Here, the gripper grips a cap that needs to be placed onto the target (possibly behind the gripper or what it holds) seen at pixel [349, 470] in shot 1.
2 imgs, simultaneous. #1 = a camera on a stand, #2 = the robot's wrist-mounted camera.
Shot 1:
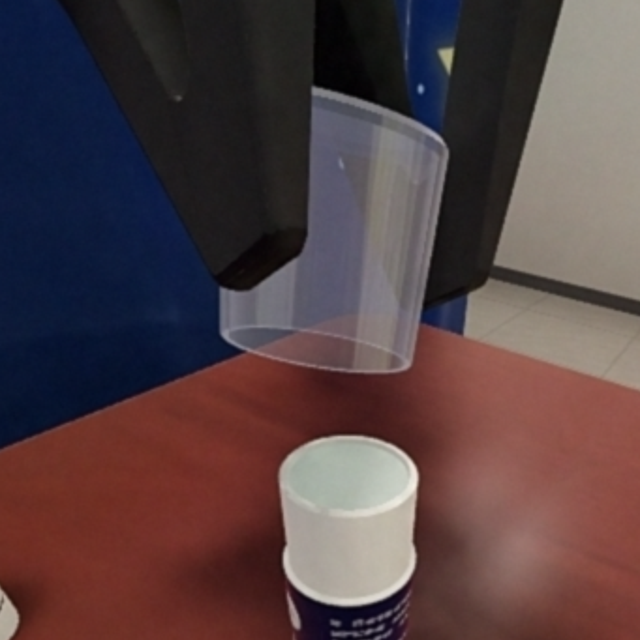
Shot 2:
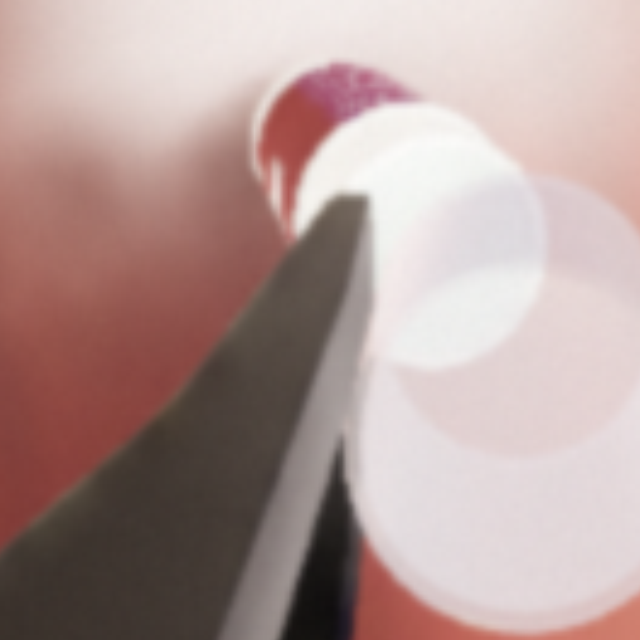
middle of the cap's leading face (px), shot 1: [320, 347]
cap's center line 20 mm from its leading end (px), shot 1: [336, 171]
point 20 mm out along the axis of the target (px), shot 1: [347, 351]
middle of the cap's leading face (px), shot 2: [520, 320]
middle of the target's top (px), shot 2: [439, 250]
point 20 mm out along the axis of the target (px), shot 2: [484, 297]
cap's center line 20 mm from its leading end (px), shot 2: [526, 421]
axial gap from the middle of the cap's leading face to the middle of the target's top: 0.020 m
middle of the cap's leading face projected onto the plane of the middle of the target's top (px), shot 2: [469, 269]
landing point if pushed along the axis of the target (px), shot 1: [326, 471]

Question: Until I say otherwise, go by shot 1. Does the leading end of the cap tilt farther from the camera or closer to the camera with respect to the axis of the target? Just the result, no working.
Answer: closer

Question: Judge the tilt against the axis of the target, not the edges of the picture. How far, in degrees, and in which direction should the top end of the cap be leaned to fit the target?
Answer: 8° to the left

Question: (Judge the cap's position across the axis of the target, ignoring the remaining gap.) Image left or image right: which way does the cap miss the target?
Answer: Image left

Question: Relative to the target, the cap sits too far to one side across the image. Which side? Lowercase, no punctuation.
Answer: left

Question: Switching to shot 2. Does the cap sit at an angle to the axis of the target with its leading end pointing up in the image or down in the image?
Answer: up

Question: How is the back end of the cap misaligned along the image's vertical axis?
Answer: Tilted down
